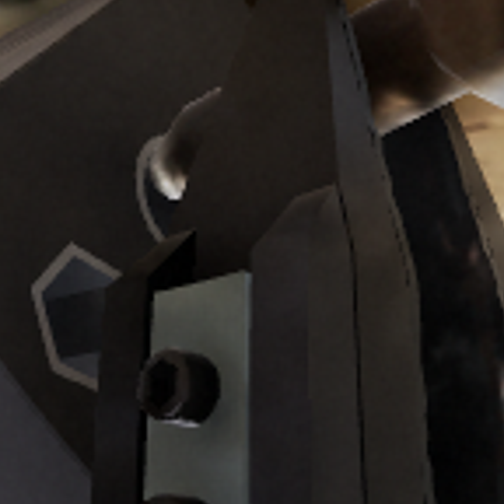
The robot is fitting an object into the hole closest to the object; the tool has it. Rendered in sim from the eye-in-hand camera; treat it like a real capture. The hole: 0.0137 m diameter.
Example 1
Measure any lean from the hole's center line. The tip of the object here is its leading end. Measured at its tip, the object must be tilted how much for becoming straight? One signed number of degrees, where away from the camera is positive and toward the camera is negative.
-5°
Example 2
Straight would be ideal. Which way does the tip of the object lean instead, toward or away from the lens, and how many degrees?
Away from the lens, 5°
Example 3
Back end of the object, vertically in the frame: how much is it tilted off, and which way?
5°, up
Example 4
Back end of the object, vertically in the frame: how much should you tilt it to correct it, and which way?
5°, down
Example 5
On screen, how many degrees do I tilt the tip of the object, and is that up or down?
5°, up
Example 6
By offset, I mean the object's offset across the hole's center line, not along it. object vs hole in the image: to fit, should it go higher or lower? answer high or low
low
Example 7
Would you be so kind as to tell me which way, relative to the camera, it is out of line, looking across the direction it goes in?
Toward the camera
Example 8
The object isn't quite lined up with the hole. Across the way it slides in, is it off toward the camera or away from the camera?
toward
